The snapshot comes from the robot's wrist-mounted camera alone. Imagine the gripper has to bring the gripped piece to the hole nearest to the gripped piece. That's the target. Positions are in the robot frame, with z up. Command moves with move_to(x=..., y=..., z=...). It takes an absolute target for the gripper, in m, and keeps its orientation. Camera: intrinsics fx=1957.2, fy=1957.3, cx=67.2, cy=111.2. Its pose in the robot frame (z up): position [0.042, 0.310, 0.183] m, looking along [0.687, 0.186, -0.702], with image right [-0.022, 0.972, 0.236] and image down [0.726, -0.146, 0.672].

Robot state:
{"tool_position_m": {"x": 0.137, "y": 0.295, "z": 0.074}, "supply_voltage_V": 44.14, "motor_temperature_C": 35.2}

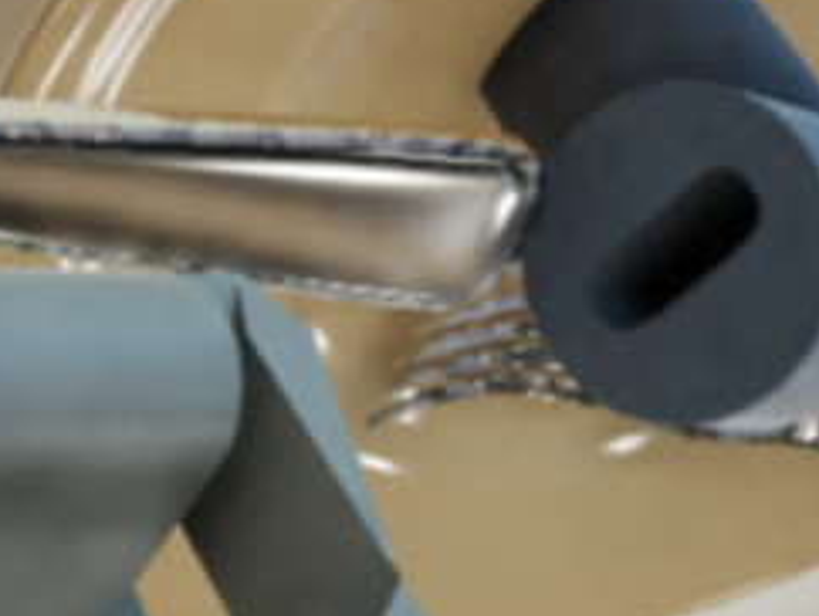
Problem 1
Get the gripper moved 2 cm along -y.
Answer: move_to(x=0.137, y=0.275, z=0.074)
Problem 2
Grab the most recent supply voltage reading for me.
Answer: 44.14 V
